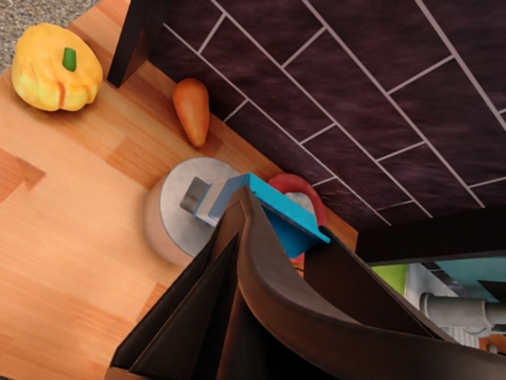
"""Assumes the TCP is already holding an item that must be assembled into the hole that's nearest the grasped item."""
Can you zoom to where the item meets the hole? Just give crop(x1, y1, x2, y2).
crop(160, 80, 380, 300)
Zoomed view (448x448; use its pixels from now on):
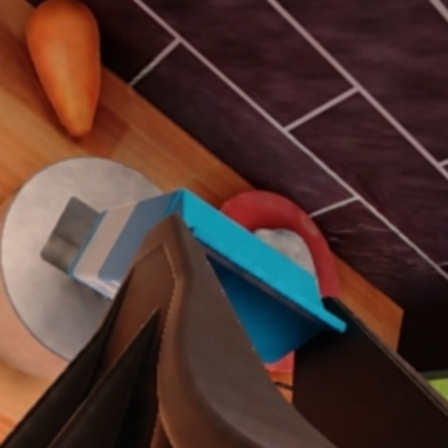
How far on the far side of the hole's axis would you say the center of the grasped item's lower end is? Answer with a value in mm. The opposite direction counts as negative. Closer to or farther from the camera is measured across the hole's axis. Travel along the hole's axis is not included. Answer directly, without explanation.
3.3
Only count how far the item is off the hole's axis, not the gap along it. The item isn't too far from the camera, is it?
Yes, it is.
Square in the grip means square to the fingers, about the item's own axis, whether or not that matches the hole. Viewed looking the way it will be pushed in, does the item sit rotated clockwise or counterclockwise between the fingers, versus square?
clockwise
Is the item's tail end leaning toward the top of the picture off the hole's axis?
no
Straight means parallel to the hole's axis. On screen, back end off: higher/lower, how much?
Lower, 7.5°
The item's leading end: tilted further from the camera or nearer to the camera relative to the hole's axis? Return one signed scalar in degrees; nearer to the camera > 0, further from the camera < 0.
-16.9
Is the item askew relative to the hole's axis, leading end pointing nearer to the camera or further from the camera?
further
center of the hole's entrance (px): (107, 258)
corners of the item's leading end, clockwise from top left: (102, 208), (201, 270), (168, 332), (65, 273)
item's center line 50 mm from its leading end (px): (191, 276)
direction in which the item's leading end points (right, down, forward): [-0.39, 0.05, 0.92]
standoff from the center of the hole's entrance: 8.5 mm
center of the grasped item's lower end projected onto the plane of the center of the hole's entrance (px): (124, 276)
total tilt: 18.4°
